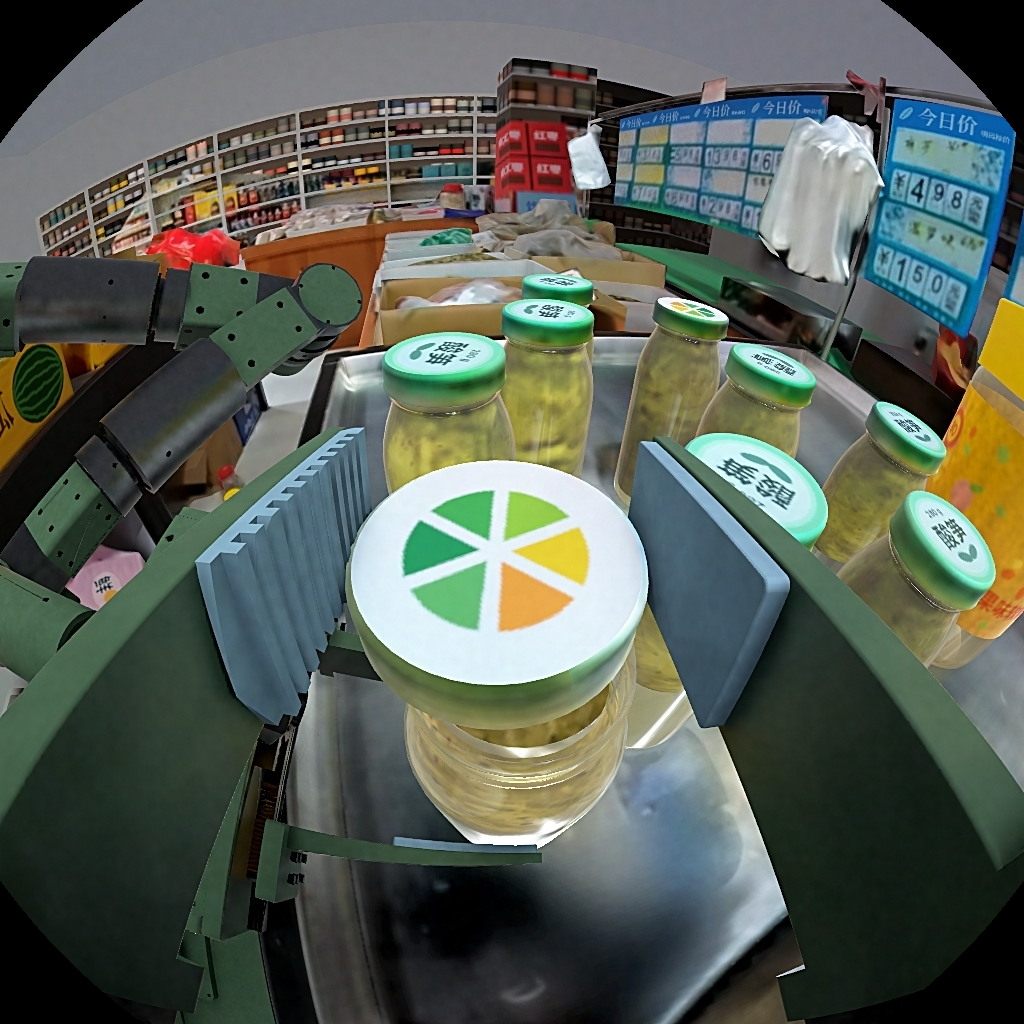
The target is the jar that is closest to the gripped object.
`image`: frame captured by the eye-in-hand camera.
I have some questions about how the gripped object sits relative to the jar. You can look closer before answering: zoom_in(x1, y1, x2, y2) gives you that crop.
zoom_in(310, 420, 730, 840)
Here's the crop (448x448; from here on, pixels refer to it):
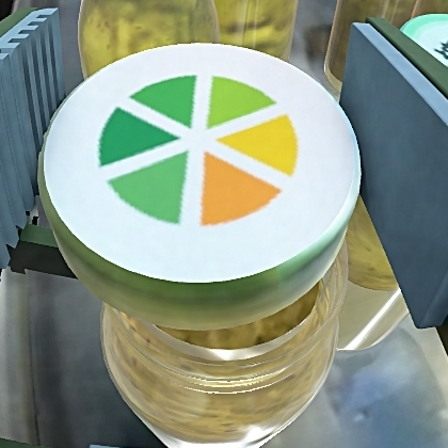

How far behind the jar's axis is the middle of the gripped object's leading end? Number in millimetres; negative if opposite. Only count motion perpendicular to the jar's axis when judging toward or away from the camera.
7.3

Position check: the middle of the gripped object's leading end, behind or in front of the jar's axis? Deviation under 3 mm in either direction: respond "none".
Behind

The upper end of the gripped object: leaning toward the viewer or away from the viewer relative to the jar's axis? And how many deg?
0 degrees

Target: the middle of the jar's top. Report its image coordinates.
[226, 244]

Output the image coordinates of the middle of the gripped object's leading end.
[199, 187]

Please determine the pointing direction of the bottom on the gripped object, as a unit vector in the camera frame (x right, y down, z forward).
[-0.01, 0.73, 0.68]

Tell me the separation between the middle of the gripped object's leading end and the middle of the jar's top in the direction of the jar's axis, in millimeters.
6.8 mm

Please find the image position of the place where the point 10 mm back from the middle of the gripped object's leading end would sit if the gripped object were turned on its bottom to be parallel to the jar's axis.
[199, 149]

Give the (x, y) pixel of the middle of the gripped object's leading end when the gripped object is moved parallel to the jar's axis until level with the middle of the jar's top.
[199, 208]

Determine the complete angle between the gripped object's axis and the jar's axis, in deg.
1 degree
